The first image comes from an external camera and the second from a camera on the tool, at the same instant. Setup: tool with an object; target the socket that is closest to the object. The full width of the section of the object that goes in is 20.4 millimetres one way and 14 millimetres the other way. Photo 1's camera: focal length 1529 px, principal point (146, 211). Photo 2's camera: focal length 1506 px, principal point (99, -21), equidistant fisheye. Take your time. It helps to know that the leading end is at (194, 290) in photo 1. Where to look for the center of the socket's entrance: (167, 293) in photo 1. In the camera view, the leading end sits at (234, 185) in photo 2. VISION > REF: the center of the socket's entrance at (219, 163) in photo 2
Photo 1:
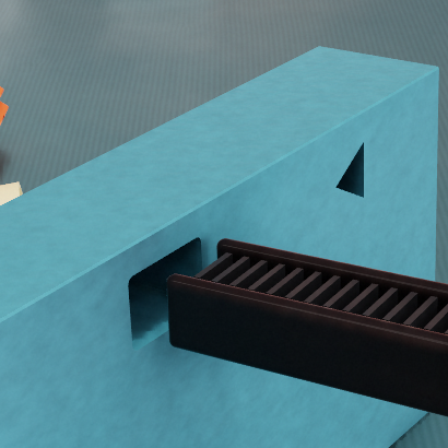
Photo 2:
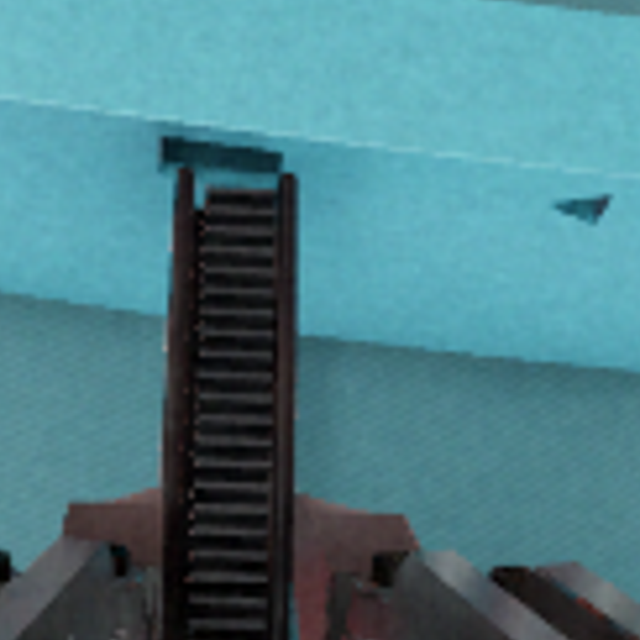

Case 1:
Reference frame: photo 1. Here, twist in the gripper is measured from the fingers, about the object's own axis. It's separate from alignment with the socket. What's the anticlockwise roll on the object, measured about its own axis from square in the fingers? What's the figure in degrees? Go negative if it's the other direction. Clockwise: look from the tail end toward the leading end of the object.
-1.0

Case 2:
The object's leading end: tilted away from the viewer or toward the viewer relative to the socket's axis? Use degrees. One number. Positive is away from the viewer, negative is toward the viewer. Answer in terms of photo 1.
-4.7

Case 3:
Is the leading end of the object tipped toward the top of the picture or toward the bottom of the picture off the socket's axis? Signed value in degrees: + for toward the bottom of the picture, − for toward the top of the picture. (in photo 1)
+3.3

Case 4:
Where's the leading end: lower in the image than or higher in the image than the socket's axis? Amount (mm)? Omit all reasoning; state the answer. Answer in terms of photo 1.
1.9 mm higher

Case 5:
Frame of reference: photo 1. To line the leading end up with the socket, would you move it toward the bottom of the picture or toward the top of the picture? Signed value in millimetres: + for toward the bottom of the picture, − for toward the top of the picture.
+1.9

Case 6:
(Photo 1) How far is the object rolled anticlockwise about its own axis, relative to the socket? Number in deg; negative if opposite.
-1.3

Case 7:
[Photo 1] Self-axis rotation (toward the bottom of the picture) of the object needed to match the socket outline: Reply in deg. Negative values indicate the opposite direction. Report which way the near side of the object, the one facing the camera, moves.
+1.3

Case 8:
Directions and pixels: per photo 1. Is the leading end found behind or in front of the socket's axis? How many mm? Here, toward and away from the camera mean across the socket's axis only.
2.4 mm behind

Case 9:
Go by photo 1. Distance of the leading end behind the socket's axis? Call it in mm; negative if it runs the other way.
+2.4

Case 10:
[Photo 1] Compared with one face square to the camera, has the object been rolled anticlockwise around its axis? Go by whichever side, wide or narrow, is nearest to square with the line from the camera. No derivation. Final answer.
Yes
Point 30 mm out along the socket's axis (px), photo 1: (307, 336)
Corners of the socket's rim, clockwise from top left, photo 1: (127, 278), (200, 235), (204, 306), (133, 353)
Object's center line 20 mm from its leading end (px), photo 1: (293, 313)
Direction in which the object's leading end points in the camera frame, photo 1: [-0.84, -0.17, 0.52]
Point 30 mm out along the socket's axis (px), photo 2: (195, 325)
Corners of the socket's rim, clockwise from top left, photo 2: (159, 135), (284, 152), (277, 190), (158, 175)
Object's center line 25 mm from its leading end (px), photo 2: (230, 322)
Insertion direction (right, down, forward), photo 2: [0.17, -0.82, 0.55]
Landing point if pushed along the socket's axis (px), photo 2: (237, 165)
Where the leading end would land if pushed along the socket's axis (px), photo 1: (177, 285)
